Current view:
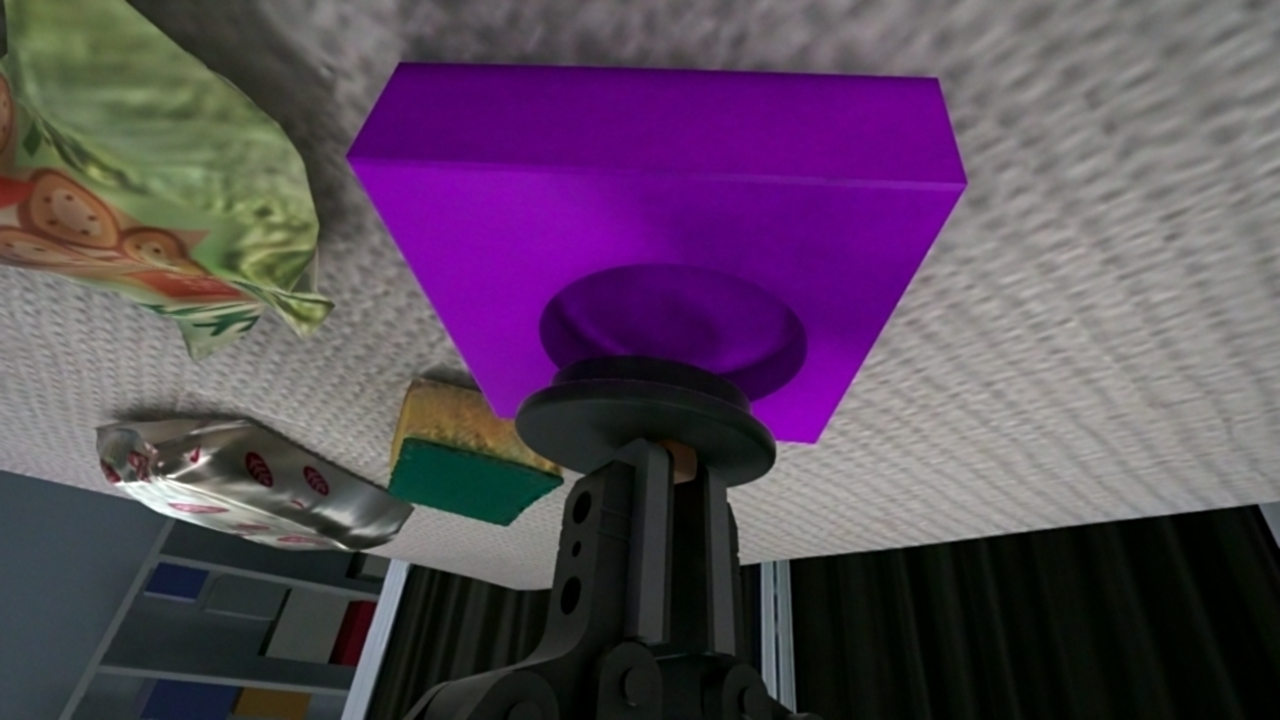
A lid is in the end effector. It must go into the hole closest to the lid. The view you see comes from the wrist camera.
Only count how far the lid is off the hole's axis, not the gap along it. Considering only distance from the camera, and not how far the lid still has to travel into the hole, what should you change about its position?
Move it closer to the camera
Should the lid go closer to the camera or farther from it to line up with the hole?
Closer
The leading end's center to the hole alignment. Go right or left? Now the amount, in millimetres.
Right, 4 mm
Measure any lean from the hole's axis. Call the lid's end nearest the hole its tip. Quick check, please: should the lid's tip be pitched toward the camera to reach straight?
No
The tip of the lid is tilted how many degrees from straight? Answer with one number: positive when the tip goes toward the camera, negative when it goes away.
+3.3°
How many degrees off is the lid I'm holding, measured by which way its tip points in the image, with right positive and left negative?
1.6°
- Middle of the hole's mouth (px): [670, 351]
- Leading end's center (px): [649, 403]
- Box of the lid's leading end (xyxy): [550, 353, 751, 440]
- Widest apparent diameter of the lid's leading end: 203 px
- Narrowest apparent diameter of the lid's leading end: 82 px
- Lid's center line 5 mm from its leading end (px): [646, 422]
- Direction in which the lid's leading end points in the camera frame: [0.13, -0.88, 0.46]
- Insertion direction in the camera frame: [0.11, -0.85, 0.52]
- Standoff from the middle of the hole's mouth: 10 mm
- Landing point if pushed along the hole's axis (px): [653, 366]
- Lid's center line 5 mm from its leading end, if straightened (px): [647, 422]
